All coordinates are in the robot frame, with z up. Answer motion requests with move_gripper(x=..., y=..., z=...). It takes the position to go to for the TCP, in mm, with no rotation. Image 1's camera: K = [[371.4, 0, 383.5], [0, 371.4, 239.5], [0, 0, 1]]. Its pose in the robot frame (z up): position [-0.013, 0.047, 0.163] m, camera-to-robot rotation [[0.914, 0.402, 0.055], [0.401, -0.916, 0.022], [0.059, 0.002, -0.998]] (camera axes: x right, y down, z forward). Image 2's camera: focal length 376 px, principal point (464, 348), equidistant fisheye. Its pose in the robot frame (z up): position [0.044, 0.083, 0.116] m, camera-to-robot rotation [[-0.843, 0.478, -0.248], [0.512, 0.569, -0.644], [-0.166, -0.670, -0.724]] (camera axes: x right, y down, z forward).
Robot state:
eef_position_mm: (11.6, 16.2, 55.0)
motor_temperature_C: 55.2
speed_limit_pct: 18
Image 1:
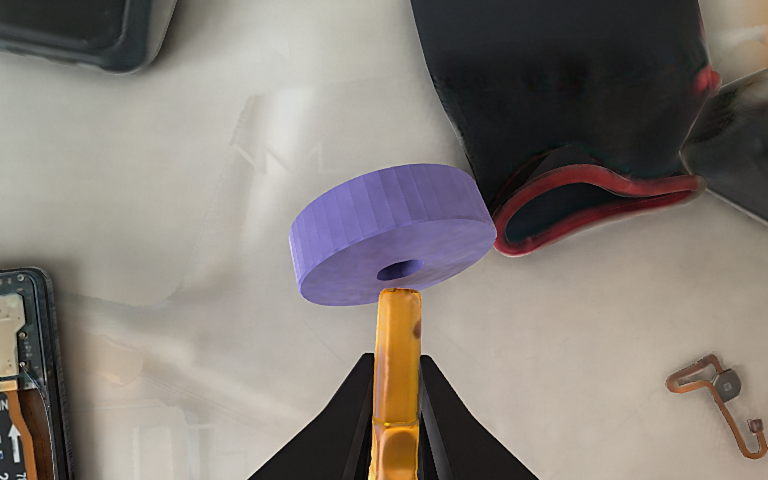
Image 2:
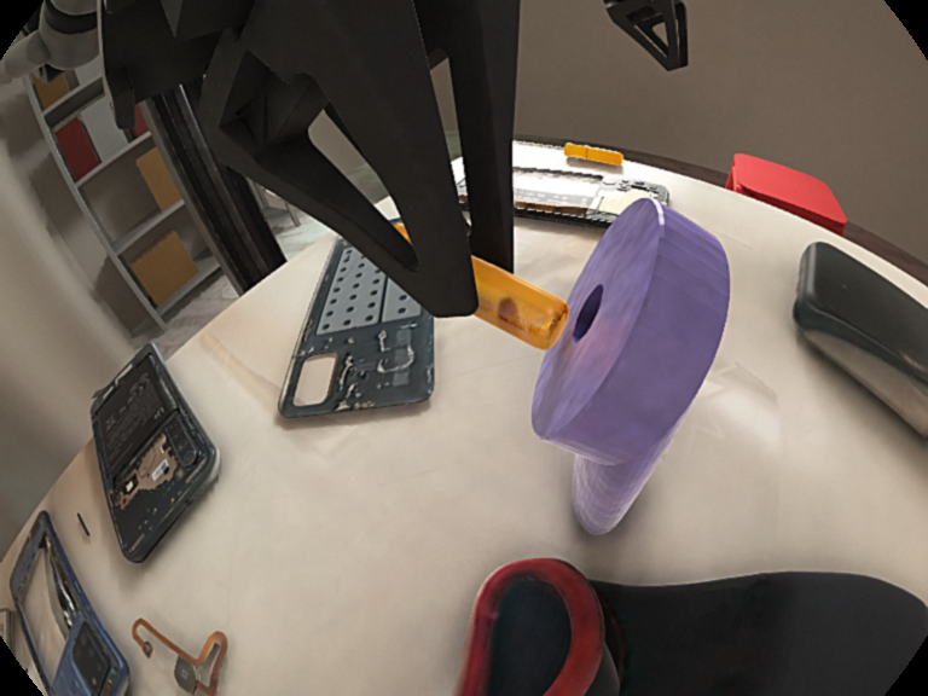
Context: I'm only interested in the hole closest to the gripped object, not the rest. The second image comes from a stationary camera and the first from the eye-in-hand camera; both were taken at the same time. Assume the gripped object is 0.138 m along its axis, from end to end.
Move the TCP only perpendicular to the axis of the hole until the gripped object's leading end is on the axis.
move_gripper(x=9.9, y=19.4, z=62.7)
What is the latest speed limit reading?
18%
